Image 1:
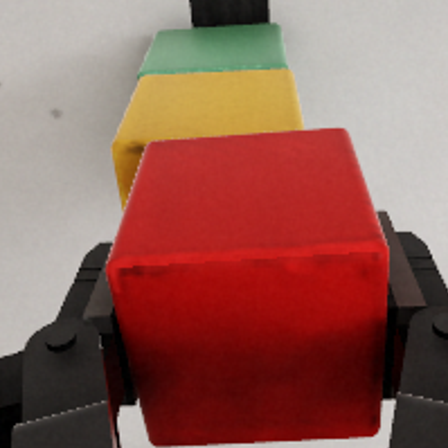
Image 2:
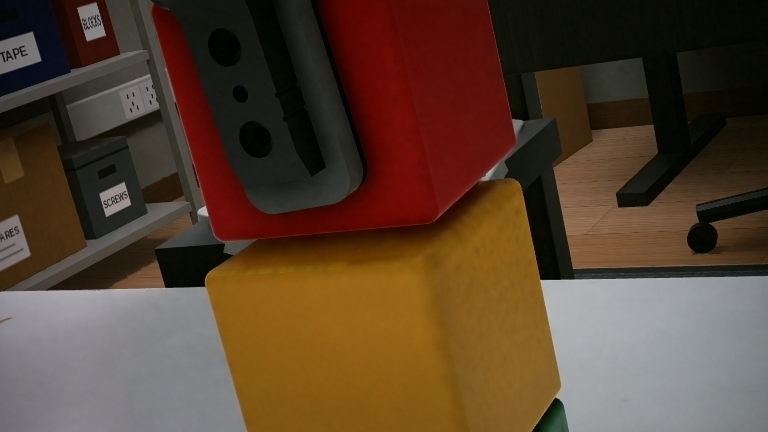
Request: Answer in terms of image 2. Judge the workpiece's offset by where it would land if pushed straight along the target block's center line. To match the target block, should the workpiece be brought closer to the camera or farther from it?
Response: Closer

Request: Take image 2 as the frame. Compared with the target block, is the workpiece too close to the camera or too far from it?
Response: Too far

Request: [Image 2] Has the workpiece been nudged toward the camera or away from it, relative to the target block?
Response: Away from it

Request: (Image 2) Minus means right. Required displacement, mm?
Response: 3 mm

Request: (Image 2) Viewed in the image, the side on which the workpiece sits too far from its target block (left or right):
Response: Right
